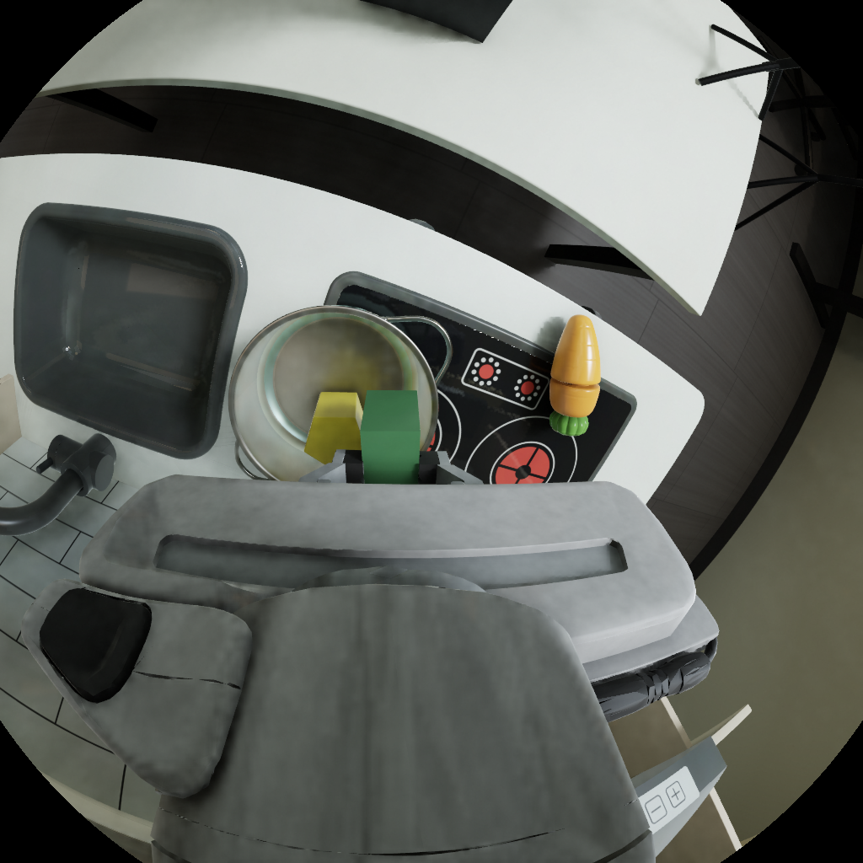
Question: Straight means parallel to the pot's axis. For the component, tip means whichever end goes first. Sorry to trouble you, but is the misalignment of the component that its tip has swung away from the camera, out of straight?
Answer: No
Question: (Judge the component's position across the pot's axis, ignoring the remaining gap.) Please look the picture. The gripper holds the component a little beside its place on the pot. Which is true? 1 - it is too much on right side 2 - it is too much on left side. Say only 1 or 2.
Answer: 1
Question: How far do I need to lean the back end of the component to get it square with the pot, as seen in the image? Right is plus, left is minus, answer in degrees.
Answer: 5°
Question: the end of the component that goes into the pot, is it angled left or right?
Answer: right
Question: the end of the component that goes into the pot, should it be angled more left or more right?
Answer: left
